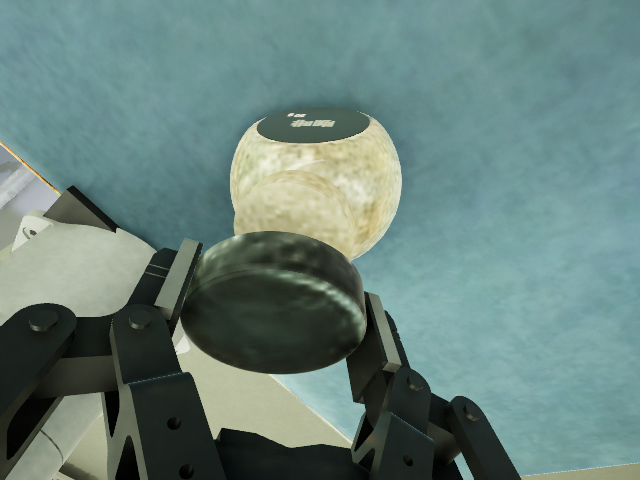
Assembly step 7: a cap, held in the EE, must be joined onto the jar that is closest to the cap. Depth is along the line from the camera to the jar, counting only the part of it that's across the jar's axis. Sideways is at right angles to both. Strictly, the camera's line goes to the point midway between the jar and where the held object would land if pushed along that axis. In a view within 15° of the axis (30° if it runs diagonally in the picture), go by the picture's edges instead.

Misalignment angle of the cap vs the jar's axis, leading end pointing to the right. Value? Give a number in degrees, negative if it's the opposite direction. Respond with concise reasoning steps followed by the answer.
Leading end at (278, 294)
10 mm back along its center line: (275, 315)
If it were straight, that would be at (270, 313)
The difference has a component of 6.1 px to the right
At about 2.78 px/mm, that's 6.1 / 2.78 = 2.2 mm
Its tail end leans asin(2.2 / 10) = 13° that way, so its leading end points to the left
So: -13

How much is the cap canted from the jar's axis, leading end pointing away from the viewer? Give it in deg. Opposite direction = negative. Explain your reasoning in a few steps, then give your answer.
Leading end at (278, 294)
10 mm back along its center line: (275, 315)
If it were straight, that would be at (270, 313)
The difference has a component of 1.2 px away from the viewer
At about 1.86 px/mm, that's 1.2 / 1.86 = 0.6 mm
Its tail end leans asin(0.6 / 10) = 3° that way, so its leading end points toward the viewer
So: -3

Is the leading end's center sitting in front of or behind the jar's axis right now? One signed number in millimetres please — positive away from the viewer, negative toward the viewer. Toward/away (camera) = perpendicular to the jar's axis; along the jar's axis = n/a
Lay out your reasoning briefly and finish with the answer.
Leading end at (278, 294), jar at (291, 238)
Gap along the axis ≈ 31.2 mm
Pushed straight on, it lands at (297, 246)
Its miss has a component of 5.7 px away from the viewer
Scale that way ≈ 1.77 px/mm
Offset = 5.7 / 1.77 = 3.2 mm
So: 3.2

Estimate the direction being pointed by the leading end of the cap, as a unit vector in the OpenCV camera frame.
[0.00, -0.68, 0.73]
